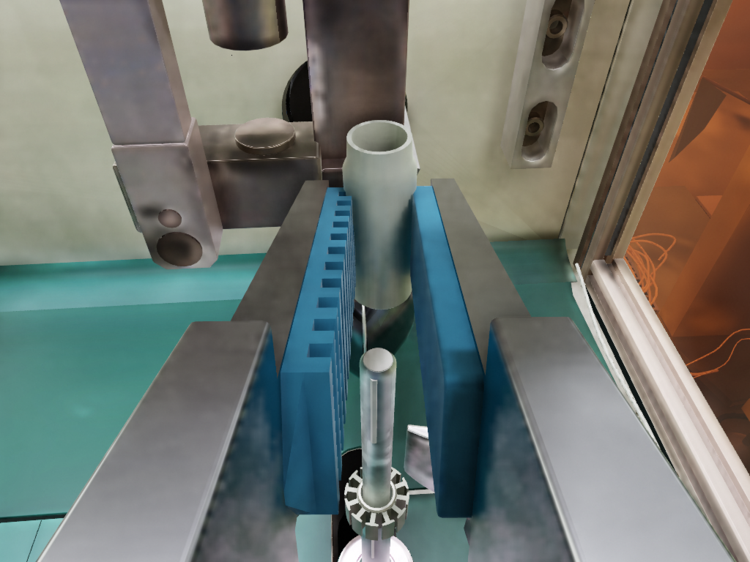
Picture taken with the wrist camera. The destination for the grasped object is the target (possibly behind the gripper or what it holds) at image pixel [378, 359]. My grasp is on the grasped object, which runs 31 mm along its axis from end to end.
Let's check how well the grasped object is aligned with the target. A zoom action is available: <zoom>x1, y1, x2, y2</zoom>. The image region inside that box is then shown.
<zoom>190, 90, 530, 430</zoom>
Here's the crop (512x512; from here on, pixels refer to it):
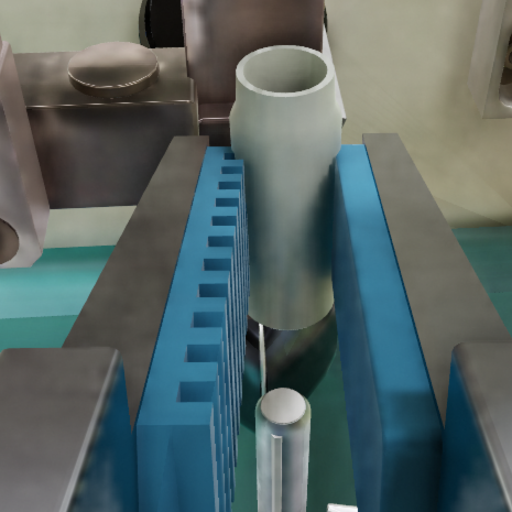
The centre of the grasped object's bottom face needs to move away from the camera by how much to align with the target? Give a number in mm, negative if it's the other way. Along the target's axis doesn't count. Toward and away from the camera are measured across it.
-2.2
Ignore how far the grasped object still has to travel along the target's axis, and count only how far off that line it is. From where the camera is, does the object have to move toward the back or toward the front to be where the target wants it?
front
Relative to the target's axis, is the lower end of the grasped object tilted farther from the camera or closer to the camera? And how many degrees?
0°
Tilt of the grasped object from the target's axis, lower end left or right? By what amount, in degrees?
1° right
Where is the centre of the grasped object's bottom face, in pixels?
(287, 298)
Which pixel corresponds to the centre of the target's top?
(283, 405)
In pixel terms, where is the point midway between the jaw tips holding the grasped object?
(286, 214)
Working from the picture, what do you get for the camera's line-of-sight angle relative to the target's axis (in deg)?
37
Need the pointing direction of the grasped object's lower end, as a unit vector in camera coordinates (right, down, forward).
[0.02, 0.71, 0.71]
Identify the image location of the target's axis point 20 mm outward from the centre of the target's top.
(284, 298)
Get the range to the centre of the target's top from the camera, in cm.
11.2 cm
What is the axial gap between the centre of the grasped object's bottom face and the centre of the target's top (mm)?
17.7
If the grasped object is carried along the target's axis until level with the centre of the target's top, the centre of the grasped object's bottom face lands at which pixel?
(286, 391)
